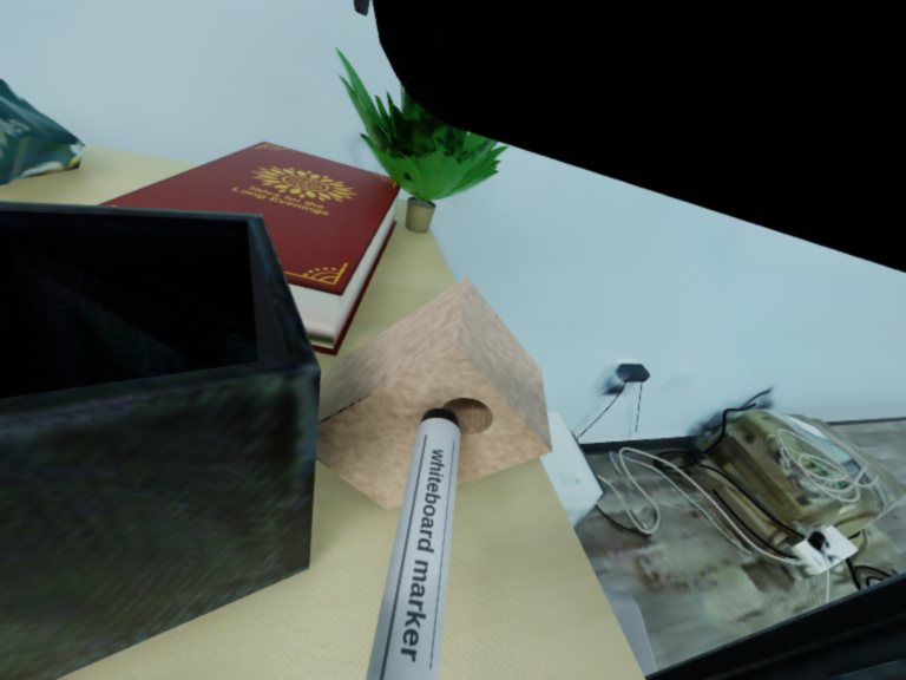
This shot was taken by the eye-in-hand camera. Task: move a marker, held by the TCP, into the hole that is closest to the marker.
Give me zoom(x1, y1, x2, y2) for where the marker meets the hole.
zoom(320, 360, 560, 600)
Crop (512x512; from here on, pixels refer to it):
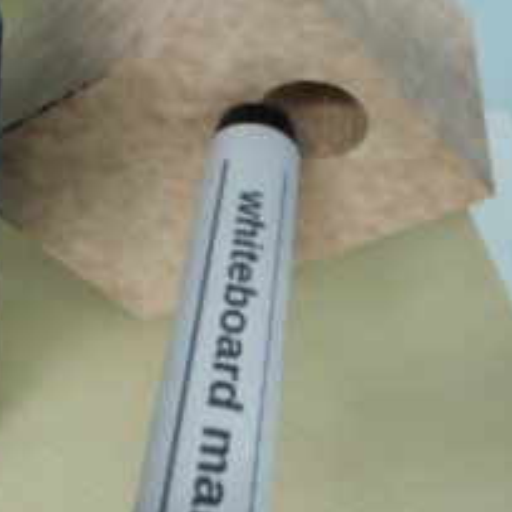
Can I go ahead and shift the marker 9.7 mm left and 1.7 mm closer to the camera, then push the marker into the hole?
No. That move goes the wrong way. Shift the marker 9.7 mm right and 1.7 mm closer to the camera. Then push it straight in.
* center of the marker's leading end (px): (257, 126)
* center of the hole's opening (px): (311, 121)
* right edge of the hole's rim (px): (368, 129)
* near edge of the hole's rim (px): (318, 81)
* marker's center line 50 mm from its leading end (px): (214, 417)
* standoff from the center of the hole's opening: 1.4 mm
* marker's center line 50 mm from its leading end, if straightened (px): (208, 415)
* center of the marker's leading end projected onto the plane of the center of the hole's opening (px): (258, 120)
